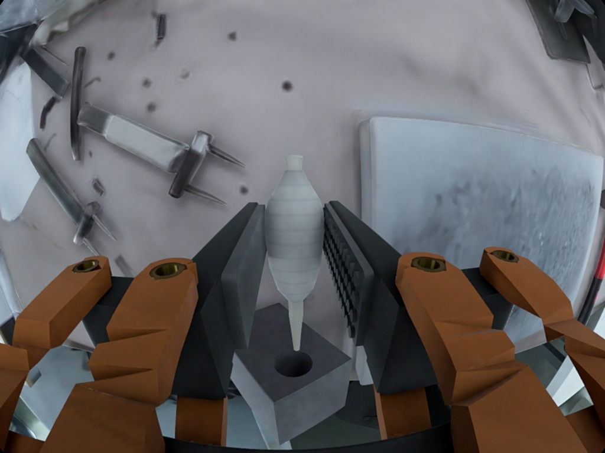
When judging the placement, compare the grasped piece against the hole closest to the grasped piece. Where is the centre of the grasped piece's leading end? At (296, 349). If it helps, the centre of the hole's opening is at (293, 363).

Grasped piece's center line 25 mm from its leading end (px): (295, 305)
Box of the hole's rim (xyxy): [273, 350, 312, 377]
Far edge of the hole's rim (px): (292, 350)
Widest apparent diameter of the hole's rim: 39 px
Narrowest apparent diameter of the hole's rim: 27 px
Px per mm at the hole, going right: 2.0
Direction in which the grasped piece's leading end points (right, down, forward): [0.01, 0.99, 0.17]
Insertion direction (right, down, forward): [0.00, 0.96, 0.27]
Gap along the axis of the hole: 10.3 mm
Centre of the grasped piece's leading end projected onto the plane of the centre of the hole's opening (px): (296, 363)
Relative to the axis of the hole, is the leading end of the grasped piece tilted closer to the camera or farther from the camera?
Closer
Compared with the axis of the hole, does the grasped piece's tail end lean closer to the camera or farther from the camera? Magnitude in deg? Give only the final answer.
6° farther
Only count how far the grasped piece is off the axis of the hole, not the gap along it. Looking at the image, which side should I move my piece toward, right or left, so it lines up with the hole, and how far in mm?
Left, 1.9 mm
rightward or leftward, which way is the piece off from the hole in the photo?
rightward
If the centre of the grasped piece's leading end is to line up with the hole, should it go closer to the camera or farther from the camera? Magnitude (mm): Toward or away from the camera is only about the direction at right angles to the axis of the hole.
0.1 mm farther
